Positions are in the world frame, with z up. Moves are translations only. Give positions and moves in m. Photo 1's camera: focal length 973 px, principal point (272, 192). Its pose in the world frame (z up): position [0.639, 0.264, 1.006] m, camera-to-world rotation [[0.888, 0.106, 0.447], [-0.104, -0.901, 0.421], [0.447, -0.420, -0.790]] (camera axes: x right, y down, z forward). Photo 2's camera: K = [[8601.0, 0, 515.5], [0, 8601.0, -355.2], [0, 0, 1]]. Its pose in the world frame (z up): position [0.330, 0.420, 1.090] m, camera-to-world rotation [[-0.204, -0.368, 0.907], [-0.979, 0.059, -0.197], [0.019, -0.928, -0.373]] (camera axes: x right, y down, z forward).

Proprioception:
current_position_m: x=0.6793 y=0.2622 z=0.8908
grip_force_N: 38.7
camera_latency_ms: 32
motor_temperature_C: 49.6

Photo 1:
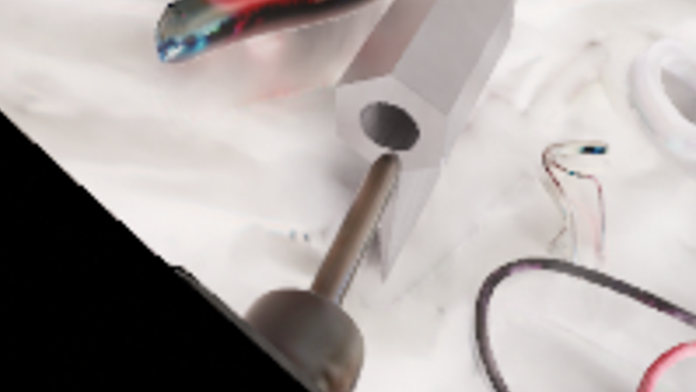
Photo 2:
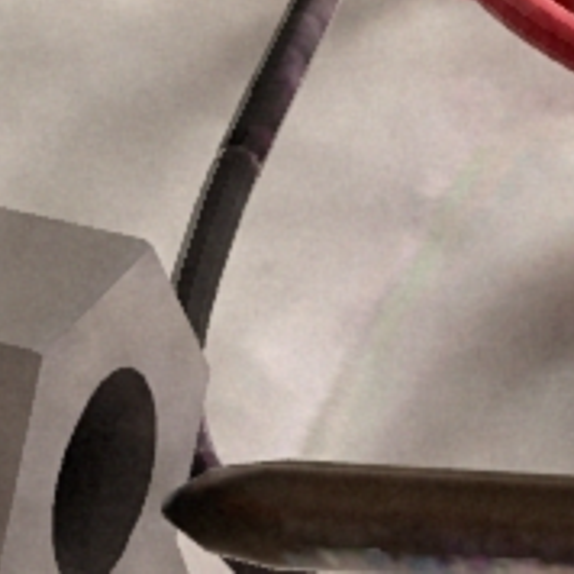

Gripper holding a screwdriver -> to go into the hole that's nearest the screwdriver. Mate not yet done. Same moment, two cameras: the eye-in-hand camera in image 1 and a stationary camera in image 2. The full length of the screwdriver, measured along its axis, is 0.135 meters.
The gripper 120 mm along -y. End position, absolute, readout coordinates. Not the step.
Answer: x=0.6793 y=0.1422 z=0.8908
